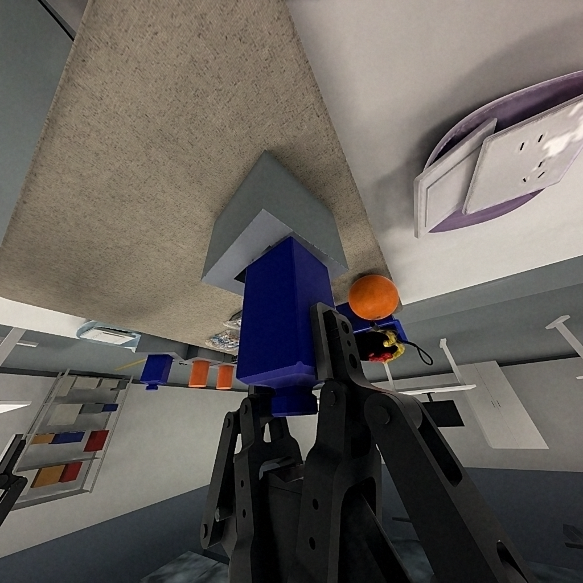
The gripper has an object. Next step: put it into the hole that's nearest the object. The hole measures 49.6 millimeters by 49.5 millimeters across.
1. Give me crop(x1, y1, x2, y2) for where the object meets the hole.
crop(90, 110, 420, 440)
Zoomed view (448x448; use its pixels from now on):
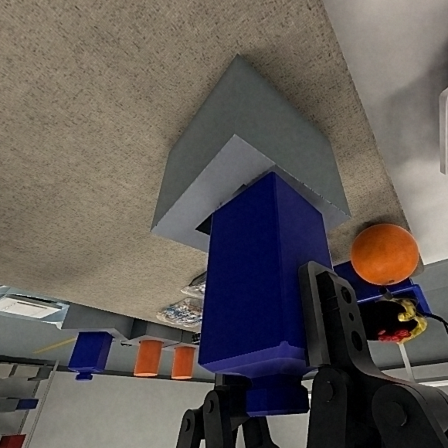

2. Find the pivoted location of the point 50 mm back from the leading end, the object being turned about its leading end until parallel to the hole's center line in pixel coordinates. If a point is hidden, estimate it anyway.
[273, 297]

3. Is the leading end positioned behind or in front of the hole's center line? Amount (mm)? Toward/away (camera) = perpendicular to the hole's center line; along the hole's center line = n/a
In front, 15.4 mm

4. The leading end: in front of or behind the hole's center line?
In front

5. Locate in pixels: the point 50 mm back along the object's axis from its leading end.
[272, 297]

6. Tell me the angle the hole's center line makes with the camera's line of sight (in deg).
52°

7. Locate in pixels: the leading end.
[268, 213]

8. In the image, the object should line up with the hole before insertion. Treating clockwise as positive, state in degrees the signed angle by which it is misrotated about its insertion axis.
+6°

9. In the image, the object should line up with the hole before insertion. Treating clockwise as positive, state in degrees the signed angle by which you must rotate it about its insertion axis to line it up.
-6°

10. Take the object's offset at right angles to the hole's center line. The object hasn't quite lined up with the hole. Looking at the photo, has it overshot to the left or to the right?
It has overshot to the right.

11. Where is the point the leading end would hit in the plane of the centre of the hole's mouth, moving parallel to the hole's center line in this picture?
[268, 208]

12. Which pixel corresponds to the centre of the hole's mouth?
[250, 225]

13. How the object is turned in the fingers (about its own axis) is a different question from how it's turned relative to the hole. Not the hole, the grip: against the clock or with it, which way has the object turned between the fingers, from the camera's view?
with

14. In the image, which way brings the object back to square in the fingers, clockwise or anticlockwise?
anticlockwise

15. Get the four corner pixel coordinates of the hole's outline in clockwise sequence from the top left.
[194, 229], [243, 183], [307, 221], [256, 254]
